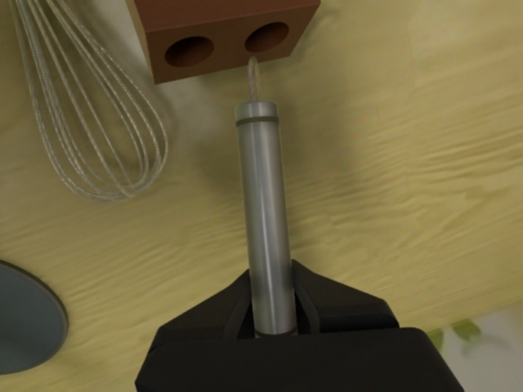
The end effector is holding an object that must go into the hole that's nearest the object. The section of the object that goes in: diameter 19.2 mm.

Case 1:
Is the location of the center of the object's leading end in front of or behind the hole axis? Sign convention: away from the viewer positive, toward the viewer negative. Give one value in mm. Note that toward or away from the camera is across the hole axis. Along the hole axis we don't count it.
0
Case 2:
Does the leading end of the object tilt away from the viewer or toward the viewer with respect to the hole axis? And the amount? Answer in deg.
2 deg toward
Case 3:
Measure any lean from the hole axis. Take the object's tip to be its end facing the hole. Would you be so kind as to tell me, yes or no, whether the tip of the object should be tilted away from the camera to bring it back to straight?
Yes
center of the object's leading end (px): x=251, y=57
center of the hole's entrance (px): x=266, y=38
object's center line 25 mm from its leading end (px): x=256, y=115
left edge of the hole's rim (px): x=245, y=48
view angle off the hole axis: 63 deg
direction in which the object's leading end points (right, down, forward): [-0.09, -1.00, -0.04]
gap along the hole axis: 5 mm
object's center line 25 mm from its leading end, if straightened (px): x=271, y=111
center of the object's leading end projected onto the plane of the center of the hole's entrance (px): x=248, y=47
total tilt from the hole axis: 15 deg
